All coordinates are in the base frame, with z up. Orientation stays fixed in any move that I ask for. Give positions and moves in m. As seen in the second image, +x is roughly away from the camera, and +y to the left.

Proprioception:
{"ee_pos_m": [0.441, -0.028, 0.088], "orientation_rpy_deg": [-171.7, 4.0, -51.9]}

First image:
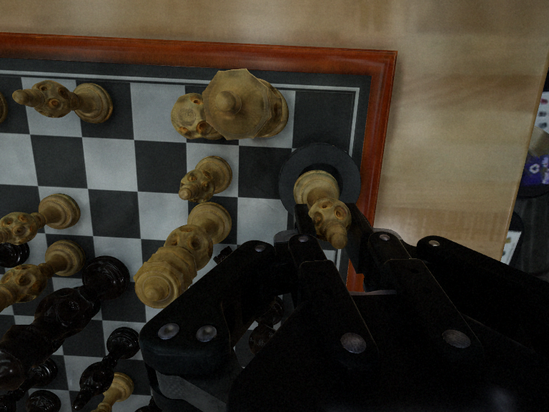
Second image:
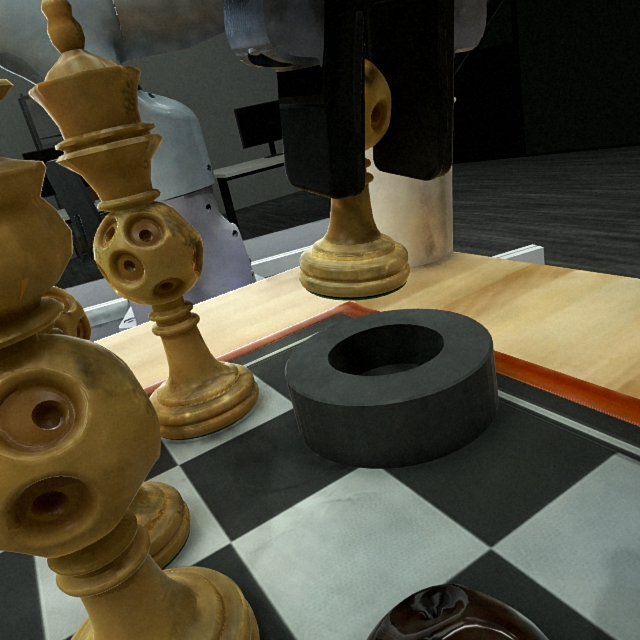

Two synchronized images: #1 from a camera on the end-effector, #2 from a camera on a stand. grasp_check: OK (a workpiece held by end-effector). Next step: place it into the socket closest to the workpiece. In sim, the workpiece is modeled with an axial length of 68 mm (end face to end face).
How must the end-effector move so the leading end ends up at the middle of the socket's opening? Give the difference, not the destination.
[0.002, -0.005, -0.022]
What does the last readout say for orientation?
[-171.7, 4.0, -51.9]
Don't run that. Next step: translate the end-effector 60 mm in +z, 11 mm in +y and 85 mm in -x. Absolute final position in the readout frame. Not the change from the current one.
[0.356, -0.017, 0.148]
